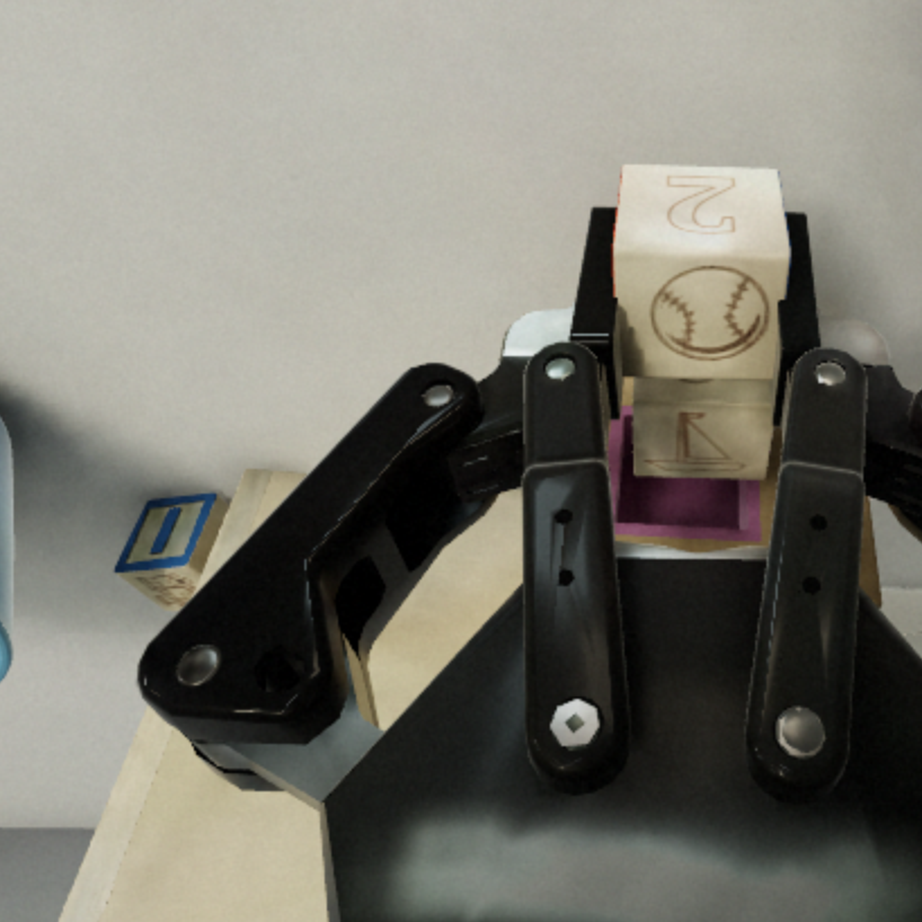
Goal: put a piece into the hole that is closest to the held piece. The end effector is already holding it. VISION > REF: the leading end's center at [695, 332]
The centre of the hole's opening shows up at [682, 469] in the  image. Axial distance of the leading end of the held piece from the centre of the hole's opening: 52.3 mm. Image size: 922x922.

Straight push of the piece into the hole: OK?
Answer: No. Tilt the piece's tail end 3° right and 9° closer to the camera, pivoting on its leading end. Shift the piece 2.4 mm farther from the camera. Then guide it straight in.
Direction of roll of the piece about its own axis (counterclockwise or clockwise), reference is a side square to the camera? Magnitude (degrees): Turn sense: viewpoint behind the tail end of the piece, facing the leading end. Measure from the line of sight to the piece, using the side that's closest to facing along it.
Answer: 2° counterclockwise
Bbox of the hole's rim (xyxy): [613, 415, 747, 529]
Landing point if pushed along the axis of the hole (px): [680, 478]
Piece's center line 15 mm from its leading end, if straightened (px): [701, 279]
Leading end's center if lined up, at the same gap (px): [698, 323]
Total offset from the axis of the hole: 2.5 mm
